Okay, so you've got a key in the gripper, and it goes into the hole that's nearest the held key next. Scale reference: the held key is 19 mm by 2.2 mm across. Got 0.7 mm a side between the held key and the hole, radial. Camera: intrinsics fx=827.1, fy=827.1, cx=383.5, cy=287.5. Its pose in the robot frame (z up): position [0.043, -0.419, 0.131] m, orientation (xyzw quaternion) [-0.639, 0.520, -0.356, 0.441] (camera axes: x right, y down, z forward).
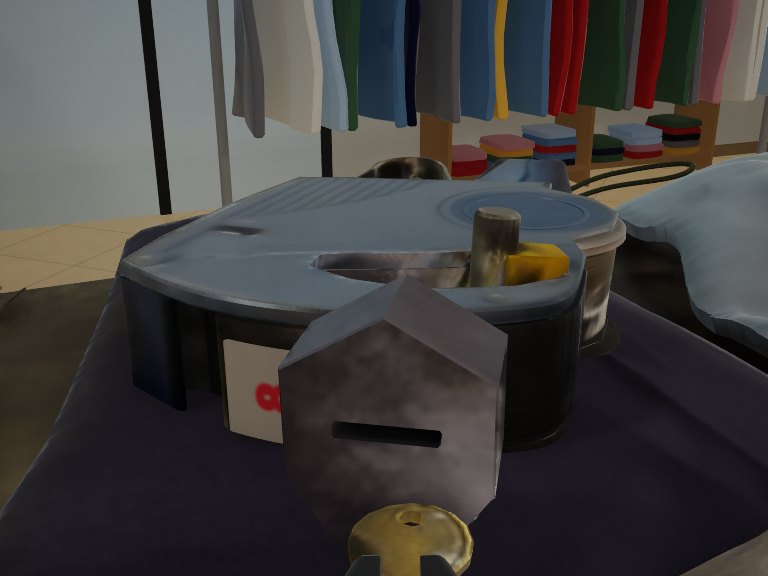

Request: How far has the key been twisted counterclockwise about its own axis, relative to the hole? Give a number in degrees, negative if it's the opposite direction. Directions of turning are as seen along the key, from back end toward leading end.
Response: 1
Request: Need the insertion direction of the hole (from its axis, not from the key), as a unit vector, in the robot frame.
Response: [1.00, 0.00, 0.00]
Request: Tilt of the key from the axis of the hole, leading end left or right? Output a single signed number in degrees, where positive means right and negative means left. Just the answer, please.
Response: -9
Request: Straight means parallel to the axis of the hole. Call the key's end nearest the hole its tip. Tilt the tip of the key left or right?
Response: Right
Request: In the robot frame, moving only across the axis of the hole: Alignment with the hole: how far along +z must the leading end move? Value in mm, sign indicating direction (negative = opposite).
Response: 2
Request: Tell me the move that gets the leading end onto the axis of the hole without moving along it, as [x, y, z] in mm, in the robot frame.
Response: [0.0, 7.5, 2.3]
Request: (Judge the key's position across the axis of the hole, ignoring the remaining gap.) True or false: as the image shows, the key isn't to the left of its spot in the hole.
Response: True
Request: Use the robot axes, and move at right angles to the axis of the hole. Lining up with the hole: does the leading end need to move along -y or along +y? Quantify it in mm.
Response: 8 mm +y
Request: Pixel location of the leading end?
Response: (409, 507)
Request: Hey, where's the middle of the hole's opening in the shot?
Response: (385, 434)
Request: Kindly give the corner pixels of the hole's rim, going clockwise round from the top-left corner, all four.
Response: (330, 420), (442, 430), (441, 448), (331, 437)
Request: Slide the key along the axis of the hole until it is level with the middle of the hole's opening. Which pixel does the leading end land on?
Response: (426, 450)
